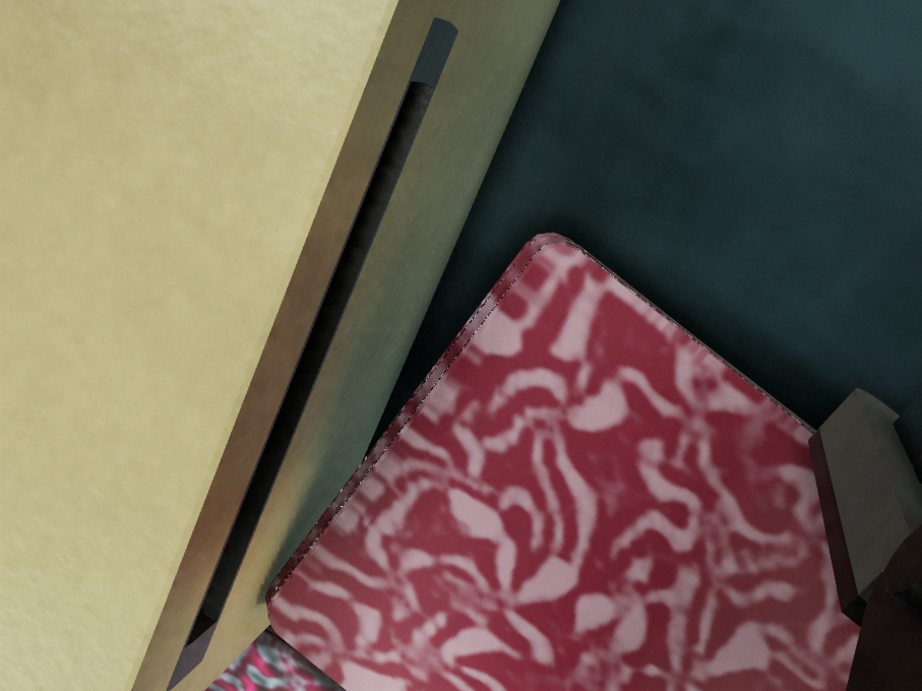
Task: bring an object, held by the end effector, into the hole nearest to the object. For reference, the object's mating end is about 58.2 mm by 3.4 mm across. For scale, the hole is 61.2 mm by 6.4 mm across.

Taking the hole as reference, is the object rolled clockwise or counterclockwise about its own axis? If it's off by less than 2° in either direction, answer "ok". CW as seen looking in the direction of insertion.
ok
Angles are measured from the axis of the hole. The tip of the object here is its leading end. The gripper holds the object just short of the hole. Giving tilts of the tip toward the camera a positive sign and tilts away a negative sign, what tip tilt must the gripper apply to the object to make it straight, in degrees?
-8°
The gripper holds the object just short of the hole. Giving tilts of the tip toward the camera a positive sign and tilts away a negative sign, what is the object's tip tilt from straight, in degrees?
+8°
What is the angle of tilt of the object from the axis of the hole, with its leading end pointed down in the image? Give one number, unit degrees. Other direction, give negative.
-10
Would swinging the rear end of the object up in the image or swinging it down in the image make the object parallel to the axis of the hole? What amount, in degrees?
Up, 10°
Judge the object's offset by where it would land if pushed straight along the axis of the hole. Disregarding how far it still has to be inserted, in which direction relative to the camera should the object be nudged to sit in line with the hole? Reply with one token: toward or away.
toward
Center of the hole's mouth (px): (303, 381)
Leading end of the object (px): (386, 426)
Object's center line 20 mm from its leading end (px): (530, 541)
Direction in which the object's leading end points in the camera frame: [-0.79, -0.62, 0.03]
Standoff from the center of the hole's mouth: 6.2 mm
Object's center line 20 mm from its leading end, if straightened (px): (549, 513)
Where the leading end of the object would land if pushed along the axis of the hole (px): (337, 400)
